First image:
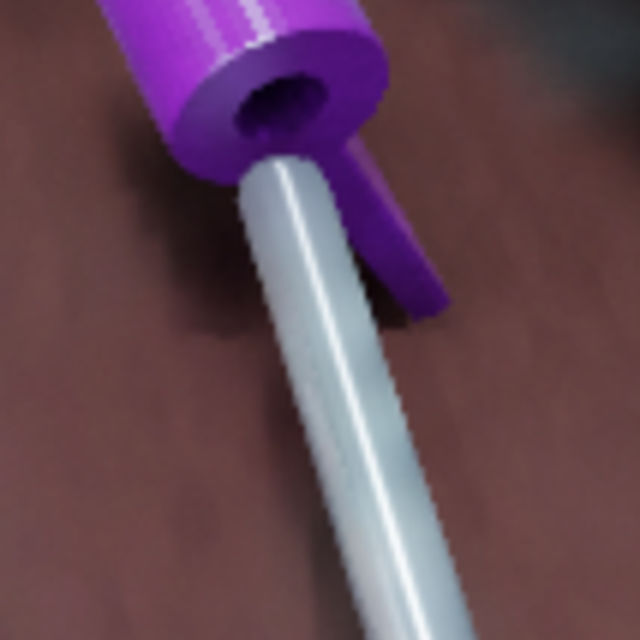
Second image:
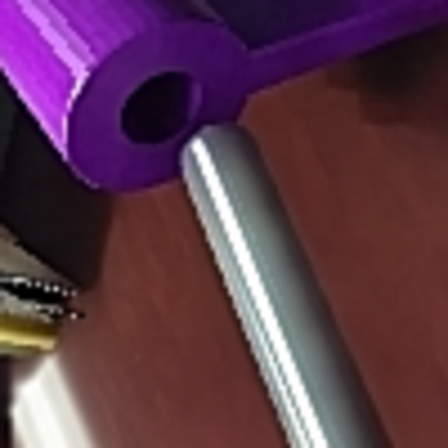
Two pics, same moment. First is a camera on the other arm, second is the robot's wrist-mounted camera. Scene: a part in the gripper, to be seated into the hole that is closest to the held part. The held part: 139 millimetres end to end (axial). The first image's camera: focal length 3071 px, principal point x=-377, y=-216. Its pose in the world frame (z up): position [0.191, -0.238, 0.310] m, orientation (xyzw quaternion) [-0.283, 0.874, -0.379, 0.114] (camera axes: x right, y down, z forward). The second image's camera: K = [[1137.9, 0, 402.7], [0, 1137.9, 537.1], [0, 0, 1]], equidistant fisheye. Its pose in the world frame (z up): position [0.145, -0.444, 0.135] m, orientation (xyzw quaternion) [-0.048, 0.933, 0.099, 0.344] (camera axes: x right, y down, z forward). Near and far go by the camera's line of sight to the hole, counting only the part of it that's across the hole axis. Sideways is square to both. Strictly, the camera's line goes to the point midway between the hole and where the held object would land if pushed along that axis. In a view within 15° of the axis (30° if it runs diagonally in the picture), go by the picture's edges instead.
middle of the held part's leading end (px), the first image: x=277, y=175
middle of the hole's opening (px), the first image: x=280, y=107
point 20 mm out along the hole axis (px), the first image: x=355, y=246
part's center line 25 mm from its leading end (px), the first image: x=328, y=342
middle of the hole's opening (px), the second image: x=161, y=108
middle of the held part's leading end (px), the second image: x=213, y=140
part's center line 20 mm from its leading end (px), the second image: x=264, y=261
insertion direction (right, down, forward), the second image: [-0.57, -0.75, 0.34]
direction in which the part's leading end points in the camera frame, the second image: [-0.38, -0.88, 0.30]
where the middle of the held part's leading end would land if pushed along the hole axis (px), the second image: x=197, y=121
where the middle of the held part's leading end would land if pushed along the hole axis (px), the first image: x=261, y=146
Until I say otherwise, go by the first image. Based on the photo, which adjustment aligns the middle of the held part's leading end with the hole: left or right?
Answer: right
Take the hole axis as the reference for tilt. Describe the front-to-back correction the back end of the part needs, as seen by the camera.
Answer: Leaning away from the camera
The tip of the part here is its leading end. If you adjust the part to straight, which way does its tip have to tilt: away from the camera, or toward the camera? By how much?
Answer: Toward the camera, 11 degrees
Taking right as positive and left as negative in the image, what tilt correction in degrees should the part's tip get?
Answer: -7°
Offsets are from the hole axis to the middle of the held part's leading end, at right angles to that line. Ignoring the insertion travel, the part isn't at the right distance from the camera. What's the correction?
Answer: Bring it closer to the camera.
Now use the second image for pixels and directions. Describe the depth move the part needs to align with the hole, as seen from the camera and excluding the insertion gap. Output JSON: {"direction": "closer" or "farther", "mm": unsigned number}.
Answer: {"direction": "closer", "mm": 6.1}
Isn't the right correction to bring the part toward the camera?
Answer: Yes
